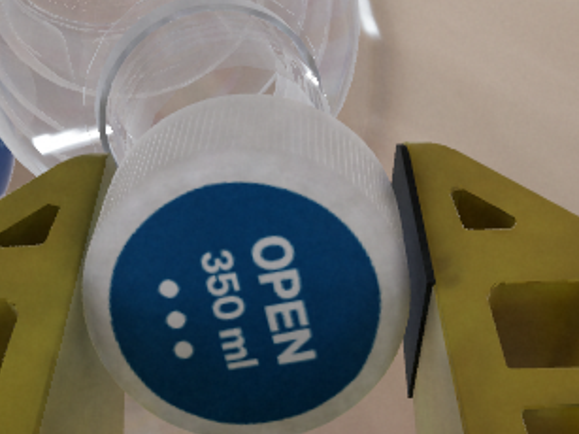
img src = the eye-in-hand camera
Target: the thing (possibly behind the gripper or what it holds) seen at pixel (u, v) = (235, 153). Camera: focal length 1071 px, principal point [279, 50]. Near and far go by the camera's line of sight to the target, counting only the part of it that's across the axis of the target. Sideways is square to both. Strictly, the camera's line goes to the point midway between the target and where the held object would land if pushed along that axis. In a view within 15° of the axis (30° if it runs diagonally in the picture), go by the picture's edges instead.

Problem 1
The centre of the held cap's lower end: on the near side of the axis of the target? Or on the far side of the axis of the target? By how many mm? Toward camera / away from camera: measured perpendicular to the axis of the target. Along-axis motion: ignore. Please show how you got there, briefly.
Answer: Leading end at [251, 232], target at [235, 153]
Gap along the axis ≈ 20.2 mm
Pushed straight on, it lands at [212, 155]
Its miss has a component of 9.4 px to the near side
Scale that way ≈ 7.46 px/mm
Offset = 9.4 / 7.46 = 1.3 mm
Final answer: near side, 1.3 mm
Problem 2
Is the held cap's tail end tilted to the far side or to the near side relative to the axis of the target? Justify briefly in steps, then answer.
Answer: Leading end at [251, 232]
10 mm back along its center line: [247, 281]
If it were straight, that would be at [275, 281]
The difference has a component of 11.9 px to the near side
At about 9.05 px/mm, that's 11.9 / 9.05 = 1.3 mm
Its tail end leans asin(1.3 / 10) = 7° that way, so its leading end points to the far side
Final answer: near side
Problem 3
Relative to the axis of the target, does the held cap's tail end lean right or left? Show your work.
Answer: Leading end at [251, 232]
10 mm back along its center line: [247, 281]
If it were straight, that would be at [275, 281]
The difference has a component of 24.8 px left
At about 10.71 px/mm, that's 24.8 / 10.71 = 2.3 mm
Its tail end leans asin(2.3 / 10) = 13° that way, so its leading end points right
Final answer: left
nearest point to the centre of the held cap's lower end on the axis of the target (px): [277, 230]
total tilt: 15°
